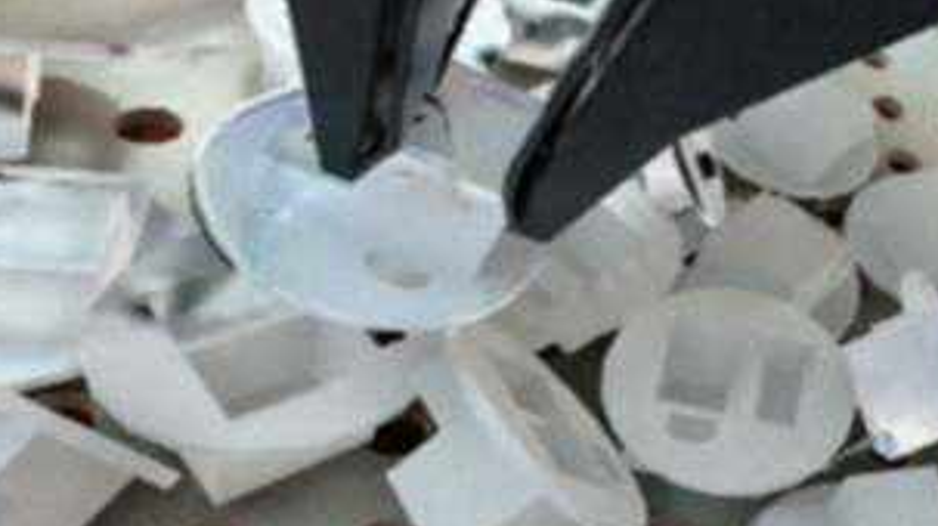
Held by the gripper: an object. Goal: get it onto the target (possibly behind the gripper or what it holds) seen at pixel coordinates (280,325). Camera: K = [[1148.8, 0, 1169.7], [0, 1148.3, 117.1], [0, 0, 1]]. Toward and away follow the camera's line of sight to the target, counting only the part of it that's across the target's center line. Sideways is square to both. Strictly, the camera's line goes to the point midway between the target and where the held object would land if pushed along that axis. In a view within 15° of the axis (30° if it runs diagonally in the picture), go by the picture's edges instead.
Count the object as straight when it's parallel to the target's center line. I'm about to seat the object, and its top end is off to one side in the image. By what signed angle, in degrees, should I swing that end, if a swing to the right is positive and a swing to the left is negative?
-11.9°
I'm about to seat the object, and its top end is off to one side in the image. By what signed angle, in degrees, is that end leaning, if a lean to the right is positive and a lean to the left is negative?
11.9°
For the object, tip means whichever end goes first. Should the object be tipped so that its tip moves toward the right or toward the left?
Its tip should move toward the right.
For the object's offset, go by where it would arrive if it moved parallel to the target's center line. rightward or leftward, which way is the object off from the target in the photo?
rightward
